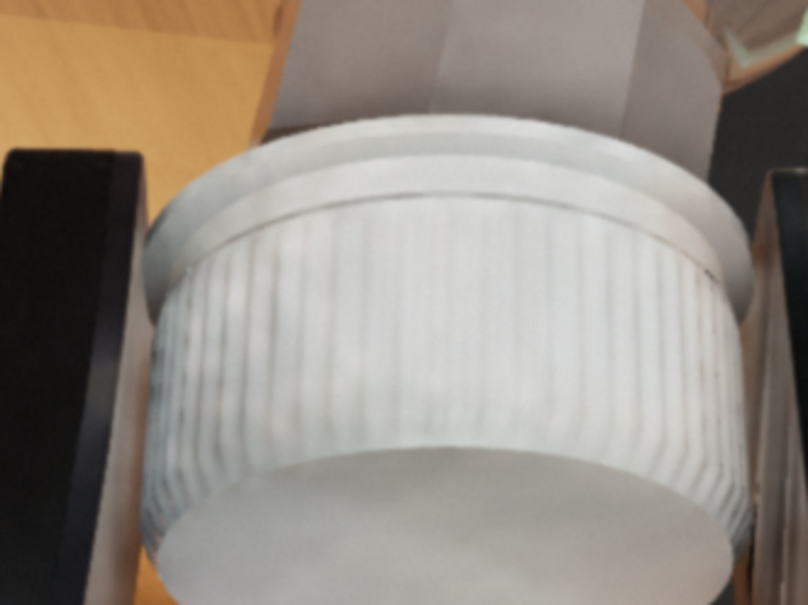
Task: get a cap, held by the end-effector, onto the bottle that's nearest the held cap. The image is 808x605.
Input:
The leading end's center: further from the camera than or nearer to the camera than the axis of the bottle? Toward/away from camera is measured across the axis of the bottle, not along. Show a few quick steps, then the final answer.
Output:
Leading end at (448, 274), bottle at (460, 225)
Gap along the axis ≈ 4.1 mm
Pushed straight on, it lands at (463, 202)
Its miss has a component of 22.9 px nearer to the camera
Scale that way ≈ 7.92 px/mm
Offset = 22.9 / 7.92 = 2.9 mm
Answer: Nearer

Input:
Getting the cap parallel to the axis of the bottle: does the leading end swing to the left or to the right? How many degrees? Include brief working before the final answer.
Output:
Leading end at (448, 274)
10 mm back along its center line: (447, 459)
If it were straight, that would be at (407, 463)
The difference has a component of 37.4 px to the right
At about 20.85 px/mm, that's 37.4 / 20.85 = 1.8 mm
Its back end leans asin(1.8 / 10) = 10° that way, so its leading end points to the left
Answer: Right, 10°

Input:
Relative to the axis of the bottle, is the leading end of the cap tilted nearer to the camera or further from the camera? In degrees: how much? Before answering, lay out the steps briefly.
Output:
If it were straight, the cap would be seen about 67° from end-on
It's seen about 61° from end-on
Its back end leans 67 - 61 = 6° nearer to the camera, so its leading end points further from the camera
Answer: Further, 6°
